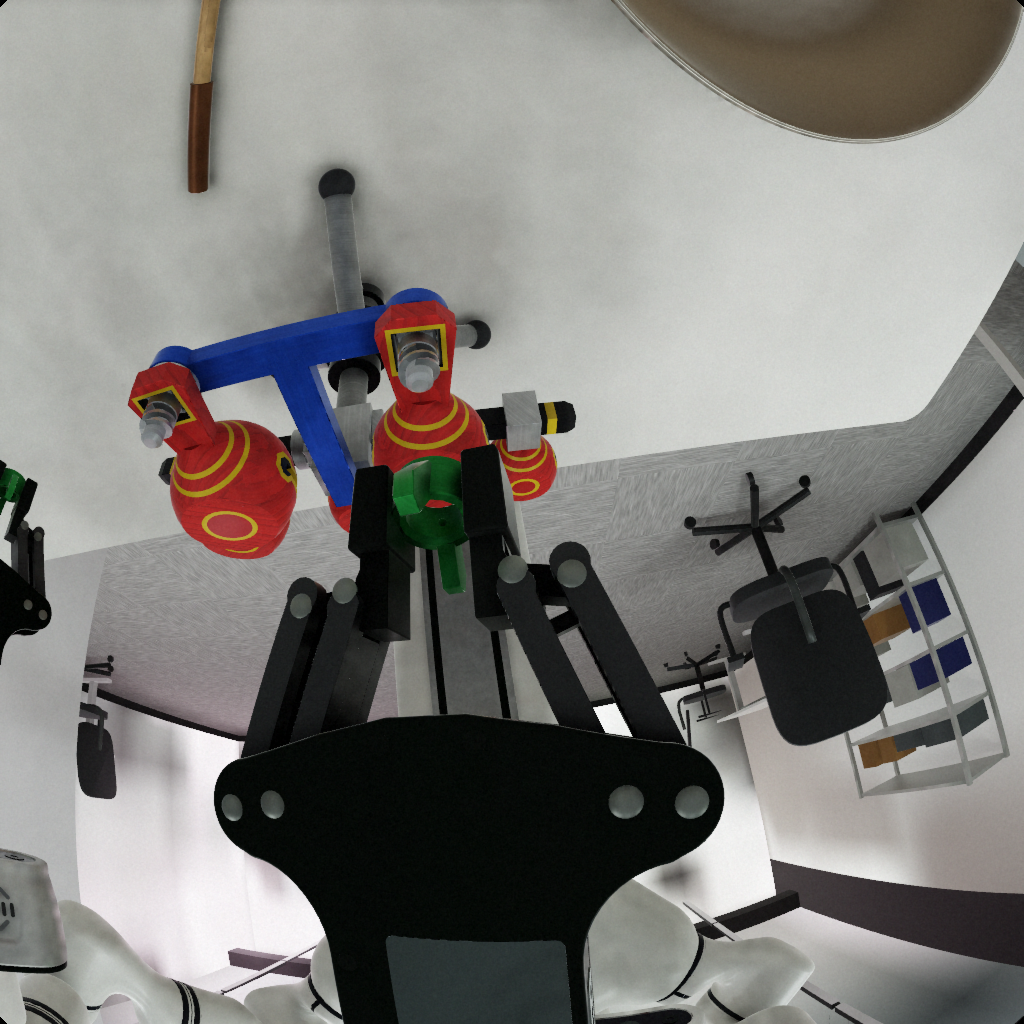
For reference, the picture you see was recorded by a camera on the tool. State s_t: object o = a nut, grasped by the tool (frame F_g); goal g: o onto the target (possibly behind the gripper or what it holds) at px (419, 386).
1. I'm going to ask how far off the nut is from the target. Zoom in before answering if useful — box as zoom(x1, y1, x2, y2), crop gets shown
zoom(280, 370, 570, 660)
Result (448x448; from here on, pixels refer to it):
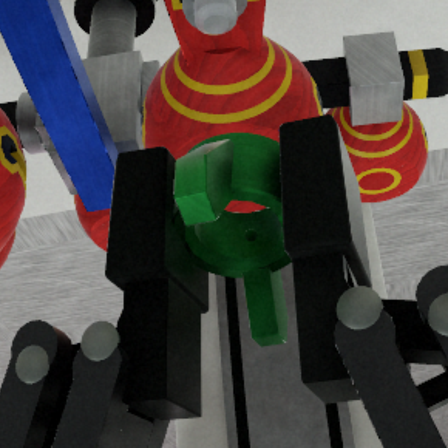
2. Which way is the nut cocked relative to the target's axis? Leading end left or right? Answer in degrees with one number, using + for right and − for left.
6
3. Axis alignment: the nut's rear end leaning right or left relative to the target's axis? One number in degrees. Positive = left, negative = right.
6
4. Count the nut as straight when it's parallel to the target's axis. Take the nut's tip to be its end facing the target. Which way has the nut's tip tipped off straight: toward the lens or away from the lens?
Away from the lens, by 9°.
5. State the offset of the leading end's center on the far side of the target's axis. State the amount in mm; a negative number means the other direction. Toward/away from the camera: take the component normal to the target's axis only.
2.4
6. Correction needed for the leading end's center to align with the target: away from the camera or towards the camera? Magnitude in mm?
2.4 mm towards
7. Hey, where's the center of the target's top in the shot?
(215,26)
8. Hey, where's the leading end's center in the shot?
(241,178)
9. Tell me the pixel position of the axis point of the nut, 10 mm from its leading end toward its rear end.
(238,231)
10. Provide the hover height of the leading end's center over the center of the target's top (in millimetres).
29.0
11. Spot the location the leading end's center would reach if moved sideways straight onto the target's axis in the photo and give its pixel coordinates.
(221,169)
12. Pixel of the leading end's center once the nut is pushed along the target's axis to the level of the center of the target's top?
(232,35)
